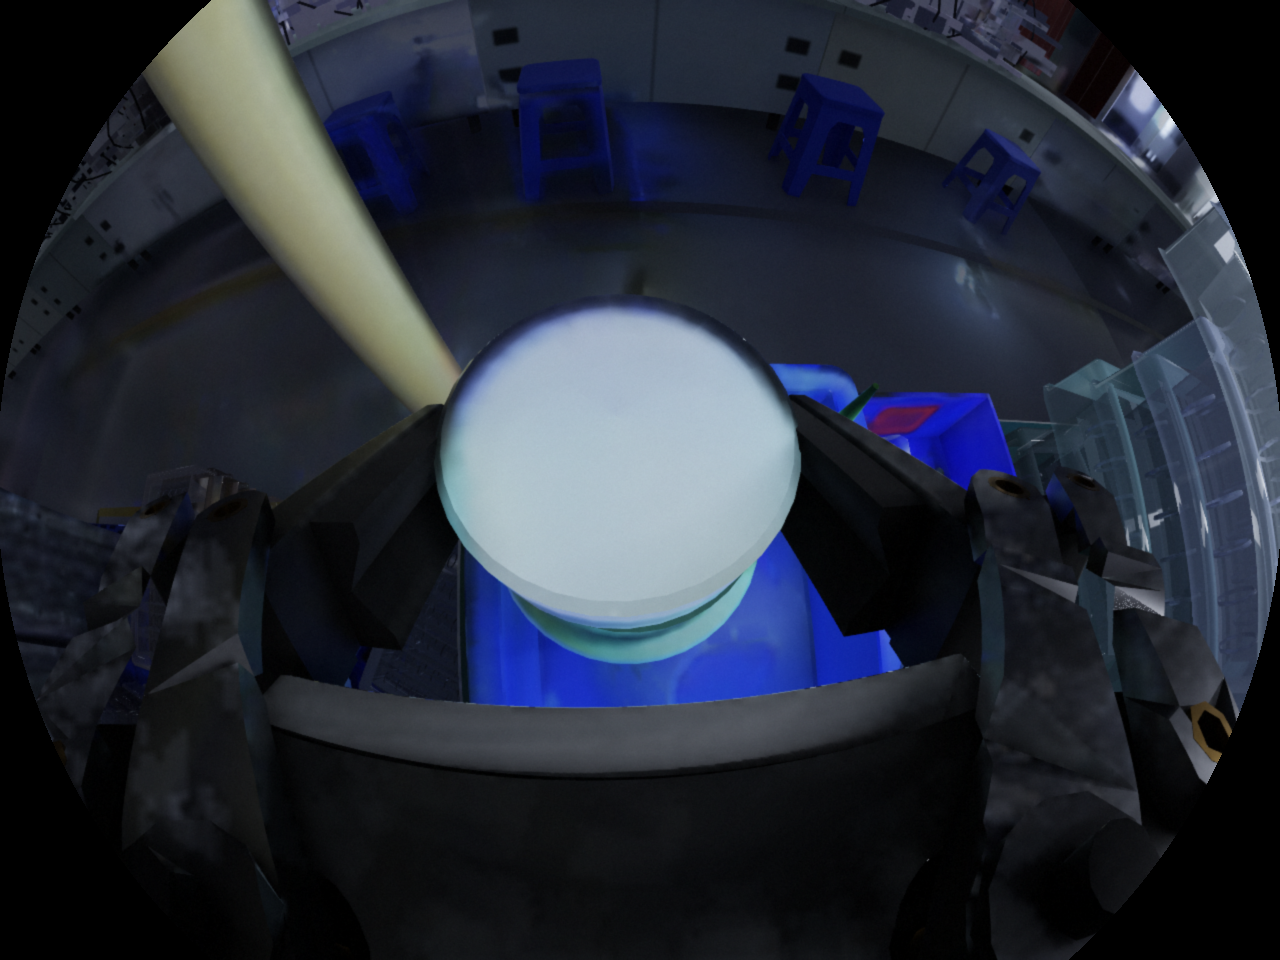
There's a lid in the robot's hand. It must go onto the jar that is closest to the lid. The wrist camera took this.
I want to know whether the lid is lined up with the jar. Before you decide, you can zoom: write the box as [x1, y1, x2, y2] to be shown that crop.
[400, 300, 890, 790]
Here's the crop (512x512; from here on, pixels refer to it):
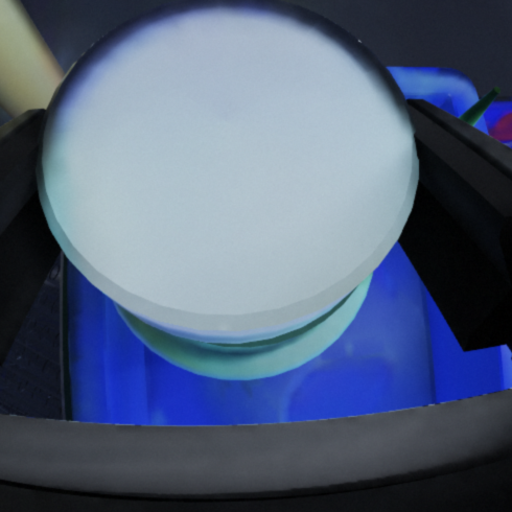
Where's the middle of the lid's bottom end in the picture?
(227, 175)
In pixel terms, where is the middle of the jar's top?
(240, 200)
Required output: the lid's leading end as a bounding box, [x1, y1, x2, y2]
[68, 50, 389, 342]
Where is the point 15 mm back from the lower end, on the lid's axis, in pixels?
(226, 136)
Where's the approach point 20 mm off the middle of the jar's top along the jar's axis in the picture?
(242, 166)
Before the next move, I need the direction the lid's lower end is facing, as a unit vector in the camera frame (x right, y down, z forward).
[-0.03, 0.42, 0.91]
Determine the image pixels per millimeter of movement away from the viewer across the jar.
4.6
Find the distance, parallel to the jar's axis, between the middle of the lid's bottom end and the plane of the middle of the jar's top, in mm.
5.6 mm
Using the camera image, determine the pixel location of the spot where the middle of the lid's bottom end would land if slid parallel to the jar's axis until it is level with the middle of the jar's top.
(228, 184)
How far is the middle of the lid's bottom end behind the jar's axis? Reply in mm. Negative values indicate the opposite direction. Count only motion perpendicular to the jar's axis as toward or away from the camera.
3.7
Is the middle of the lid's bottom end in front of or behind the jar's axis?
behind
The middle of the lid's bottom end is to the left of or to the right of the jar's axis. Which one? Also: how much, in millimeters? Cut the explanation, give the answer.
left, 2.7 mm
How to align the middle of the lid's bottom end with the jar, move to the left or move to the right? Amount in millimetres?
right, 2.7 mm
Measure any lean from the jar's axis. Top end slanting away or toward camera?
away
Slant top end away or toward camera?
toward
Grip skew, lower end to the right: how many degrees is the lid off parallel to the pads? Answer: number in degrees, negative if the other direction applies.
0
